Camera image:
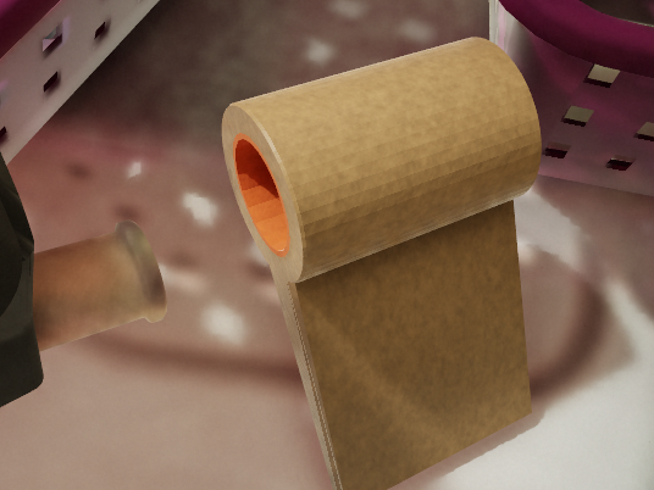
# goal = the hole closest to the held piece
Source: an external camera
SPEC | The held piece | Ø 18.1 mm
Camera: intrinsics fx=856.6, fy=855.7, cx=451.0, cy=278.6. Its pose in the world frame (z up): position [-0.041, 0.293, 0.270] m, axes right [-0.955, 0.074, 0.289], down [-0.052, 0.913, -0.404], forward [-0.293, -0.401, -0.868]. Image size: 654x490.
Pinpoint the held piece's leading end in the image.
[148, 268]
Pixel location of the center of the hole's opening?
[260, 196]
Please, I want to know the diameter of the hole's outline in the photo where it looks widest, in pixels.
118 px
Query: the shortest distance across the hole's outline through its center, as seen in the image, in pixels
33 px
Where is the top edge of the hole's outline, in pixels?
[239, 139]
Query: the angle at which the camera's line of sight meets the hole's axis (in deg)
74 degrees
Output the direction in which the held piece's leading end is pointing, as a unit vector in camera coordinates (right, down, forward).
[0.82, -0.30, 0.49]
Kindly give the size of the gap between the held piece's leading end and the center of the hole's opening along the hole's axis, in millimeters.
23 mm
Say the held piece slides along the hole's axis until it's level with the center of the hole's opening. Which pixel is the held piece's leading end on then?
[272, 225]
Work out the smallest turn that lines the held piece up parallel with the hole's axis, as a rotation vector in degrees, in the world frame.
[-2, 3, 1]
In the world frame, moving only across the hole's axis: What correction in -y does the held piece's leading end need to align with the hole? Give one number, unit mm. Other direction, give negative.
5
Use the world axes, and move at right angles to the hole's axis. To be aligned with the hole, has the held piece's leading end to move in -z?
No
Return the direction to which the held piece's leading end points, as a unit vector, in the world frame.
[-0.91, -0.41, -0.07]
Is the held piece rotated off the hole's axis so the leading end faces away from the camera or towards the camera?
Away
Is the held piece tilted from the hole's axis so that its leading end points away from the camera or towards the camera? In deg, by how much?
Away, 3 degrees
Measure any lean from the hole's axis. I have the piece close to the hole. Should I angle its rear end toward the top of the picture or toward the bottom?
Bottom
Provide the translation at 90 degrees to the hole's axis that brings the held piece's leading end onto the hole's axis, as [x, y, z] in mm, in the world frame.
[2.4, -4.9, 2.0]
